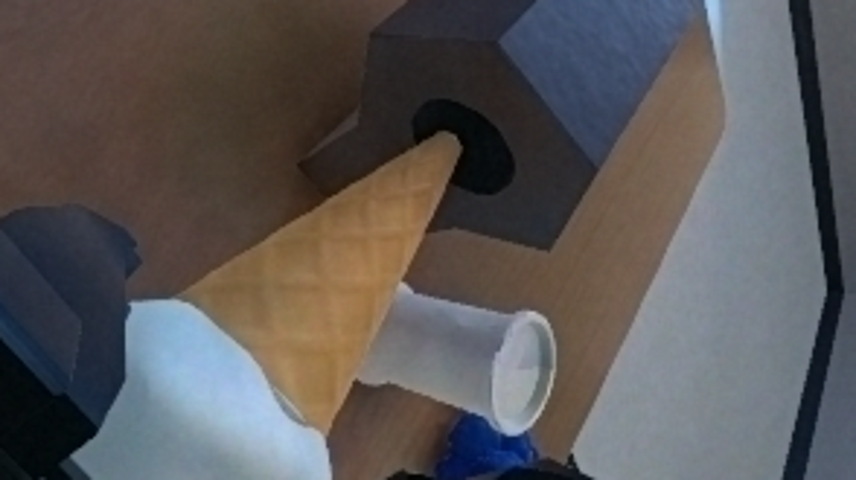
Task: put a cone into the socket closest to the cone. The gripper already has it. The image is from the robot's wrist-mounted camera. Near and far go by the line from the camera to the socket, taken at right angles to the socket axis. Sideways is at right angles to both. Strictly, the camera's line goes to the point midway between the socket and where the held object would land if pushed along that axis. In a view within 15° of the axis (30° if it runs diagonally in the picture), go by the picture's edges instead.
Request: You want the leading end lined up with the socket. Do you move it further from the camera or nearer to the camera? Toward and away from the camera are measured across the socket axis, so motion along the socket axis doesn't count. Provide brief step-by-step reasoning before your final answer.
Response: Leading end at [453, 138], socket at [461, 148]
Gap along the axis ≈ 3.7 mm
Pushed straight in, it lands at [463, 127]
Its miss has a component of 17.6 px nearer to the camera
Scale that way ≈ 3.24 px/mm
Offset = 17.6 / 3.24 = 5.4 mm
=> Further
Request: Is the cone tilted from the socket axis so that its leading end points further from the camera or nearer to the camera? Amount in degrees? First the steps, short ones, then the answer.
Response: If it were straight, the cone would be seen about 52° from end-on
It's seen about 57° from end-on
Its back end leans 57 - 52 = 5° further from the camera, so its leading end points nearer to the camera
=> Nearer, 5°
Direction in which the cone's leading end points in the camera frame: [0.54, -0.61, 0.58]
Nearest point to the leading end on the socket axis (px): [451, 160]
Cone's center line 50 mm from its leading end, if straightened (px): [262, 355]
